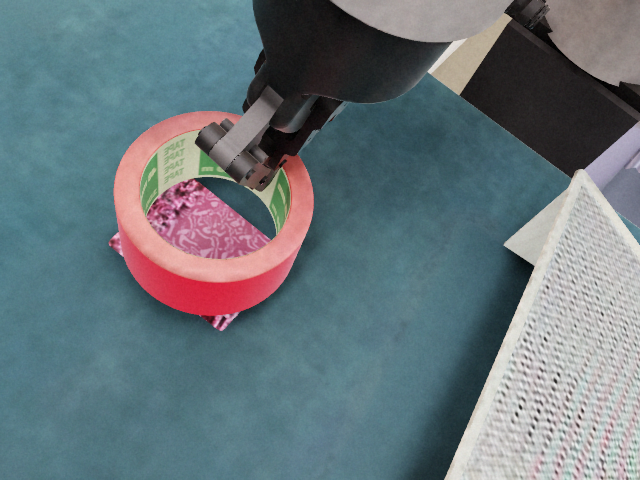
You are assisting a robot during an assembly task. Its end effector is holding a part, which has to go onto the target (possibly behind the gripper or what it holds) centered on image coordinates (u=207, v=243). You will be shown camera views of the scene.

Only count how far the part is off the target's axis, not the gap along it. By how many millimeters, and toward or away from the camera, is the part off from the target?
2.5 mm toward the camera.

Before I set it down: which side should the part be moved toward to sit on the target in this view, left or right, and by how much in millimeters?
Left, 1.3 millimeters

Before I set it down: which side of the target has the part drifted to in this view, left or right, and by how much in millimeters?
Right, 1.3 millimeters
